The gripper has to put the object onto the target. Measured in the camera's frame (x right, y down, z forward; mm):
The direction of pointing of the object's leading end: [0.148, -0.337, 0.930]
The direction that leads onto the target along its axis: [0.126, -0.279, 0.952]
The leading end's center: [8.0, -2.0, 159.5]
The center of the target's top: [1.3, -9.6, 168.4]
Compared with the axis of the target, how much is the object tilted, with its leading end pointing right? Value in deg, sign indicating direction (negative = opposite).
1
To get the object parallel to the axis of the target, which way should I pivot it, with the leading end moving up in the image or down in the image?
Down
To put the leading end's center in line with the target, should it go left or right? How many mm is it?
8.0 mm left
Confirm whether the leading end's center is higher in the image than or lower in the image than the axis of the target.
Lower
